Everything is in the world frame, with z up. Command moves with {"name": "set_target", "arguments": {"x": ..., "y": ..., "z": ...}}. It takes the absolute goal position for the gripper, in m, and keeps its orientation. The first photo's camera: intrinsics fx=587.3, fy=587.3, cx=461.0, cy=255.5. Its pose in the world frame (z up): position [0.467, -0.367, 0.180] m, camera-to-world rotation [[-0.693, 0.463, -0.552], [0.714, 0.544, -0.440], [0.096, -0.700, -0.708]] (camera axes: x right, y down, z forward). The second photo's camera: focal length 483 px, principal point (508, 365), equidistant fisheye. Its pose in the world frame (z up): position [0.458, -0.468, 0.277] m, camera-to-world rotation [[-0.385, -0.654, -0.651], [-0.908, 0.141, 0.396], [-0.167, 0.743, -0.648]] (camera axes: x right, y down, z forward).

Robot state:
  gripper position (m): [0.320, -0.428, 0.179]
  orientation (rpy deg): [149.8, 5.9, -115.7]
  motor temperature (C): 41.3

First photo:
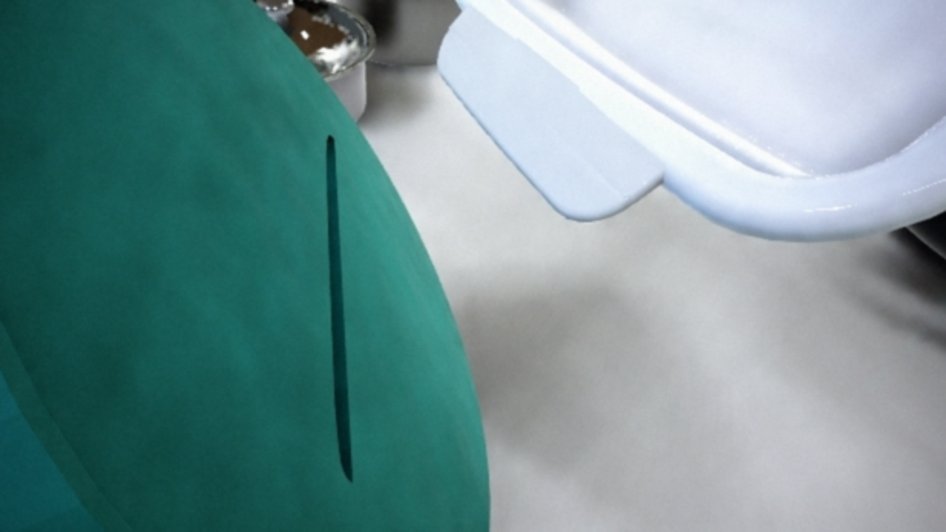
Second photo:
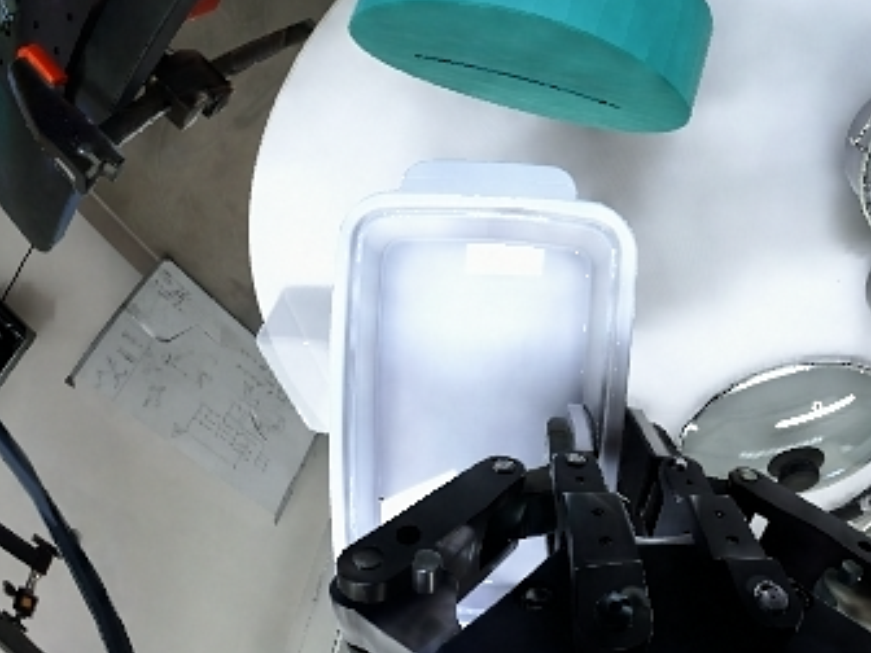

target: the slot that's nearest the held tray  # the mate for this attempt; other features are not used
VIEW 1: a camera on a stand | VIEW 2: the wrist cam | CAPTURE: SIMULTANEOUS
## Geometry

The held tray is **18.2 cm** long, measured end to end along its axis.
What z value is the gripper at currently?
0.179 m
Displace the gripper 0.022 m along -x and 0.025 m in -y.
{"name": "set_target", "arguments": {"x": 0.298, "y": -0.453, "z": 0.179}}
